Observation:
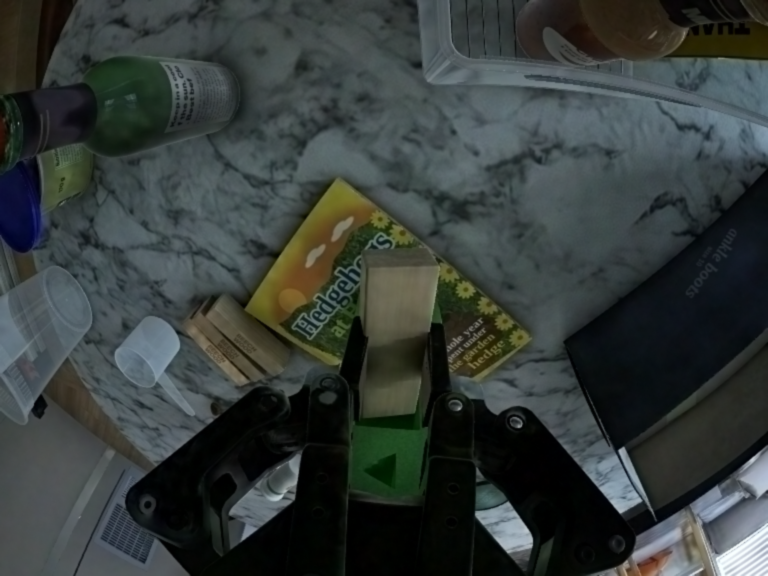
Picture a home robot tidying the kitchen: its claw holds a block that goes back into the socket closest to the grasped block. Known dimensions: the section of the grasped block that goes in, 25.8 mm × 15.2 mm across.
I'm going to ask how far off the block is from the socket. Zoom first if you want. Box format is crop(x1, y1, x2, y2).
crop(200, 210, 490, 500)
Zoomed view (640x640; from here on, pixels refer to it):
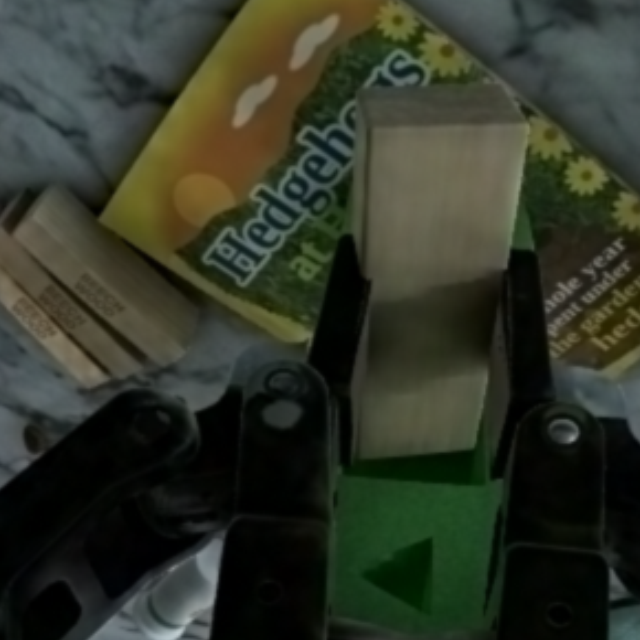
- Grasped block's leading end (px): [410, 431]
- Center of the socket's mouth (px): [410, 443]
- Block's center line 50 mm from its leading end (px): [422, 240]
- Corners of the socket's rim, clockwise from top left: [341, 403], [483, 413], [485, 486], [331, 475]
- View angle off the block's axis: 41°
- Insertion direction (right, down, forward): [-0.06, 0.87, 0.49]

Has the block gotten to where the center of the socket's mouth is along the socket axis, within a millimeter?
Yes
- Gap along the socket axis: 1 mm
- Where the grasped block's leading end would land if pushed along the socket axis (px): [409, 432]
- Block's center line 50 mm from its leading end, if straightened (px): [427, 240]

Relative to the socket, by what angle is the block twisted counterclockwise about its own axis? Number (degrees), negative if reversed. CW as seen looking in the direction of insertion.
12

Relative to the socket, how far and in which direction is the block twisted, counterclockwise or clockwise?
It's twisted 12° counterclockwise.

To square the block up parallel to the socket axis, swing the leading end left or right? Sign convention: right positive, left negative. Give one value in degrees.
-1

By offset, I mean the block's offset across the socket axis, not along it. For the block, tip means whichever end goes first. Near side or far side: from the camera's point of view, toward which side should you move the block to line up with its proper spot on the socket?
Near side

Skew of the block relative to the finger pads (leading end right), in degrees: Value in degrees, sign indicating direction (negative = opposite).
1

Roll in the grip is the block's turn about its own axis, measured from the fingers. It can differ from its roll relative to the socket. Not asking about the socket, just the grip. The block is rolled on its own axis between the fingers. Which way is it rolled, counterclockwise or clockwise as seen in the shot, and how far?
Counterclockwise, 13°

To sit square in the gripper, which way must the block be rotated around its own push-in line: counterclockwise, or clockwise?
It must be rotated clockwise, by 13 degrees.

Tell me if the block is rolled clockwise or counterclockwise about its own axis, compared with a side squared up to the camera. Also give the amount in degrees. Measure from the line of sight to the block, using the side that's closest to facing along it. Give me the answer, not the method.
Counterclockwise, 12°
